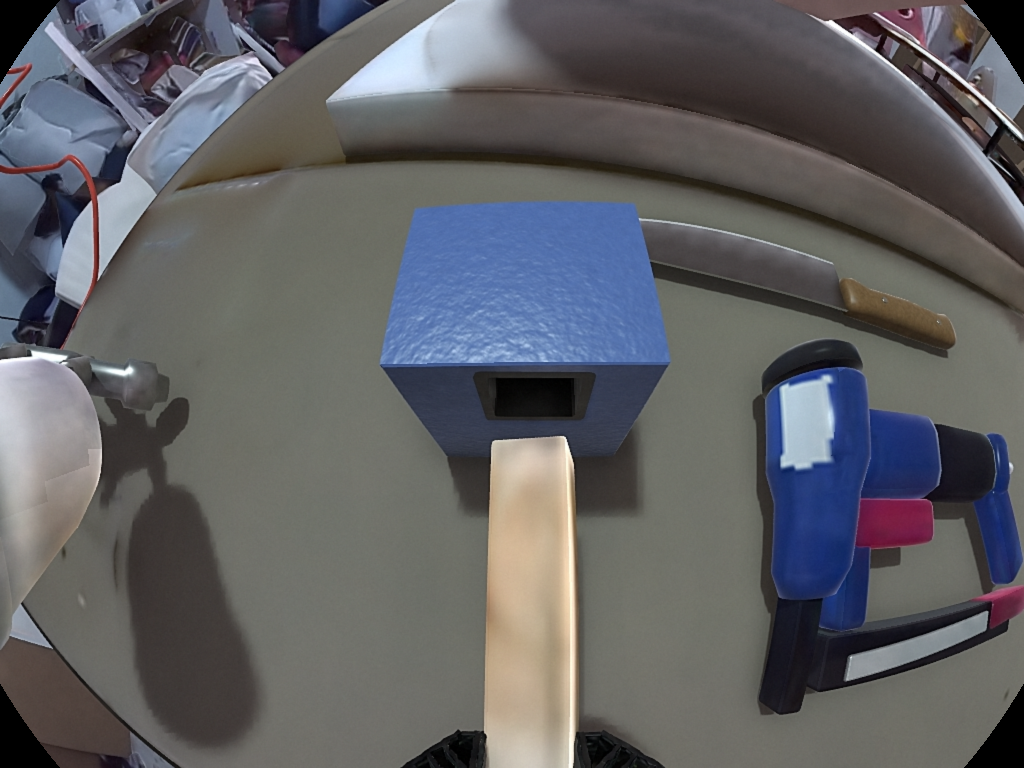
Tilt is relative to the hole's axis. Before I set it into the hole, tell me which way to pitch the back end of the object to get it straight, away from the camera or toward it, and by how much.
Away from the camera by 4°
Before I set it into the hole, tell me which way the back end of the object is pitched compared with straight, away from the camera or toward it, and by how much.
Toward the camera by 4°
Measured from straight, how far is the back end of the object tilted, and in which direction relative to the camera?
4°, toward the camera
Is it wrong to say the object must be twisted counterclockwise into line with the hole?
Yes
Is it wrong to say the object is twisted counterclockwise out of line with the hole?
No
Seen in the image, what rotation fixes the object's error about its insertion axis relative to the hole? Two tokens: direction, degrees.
clockwise 10
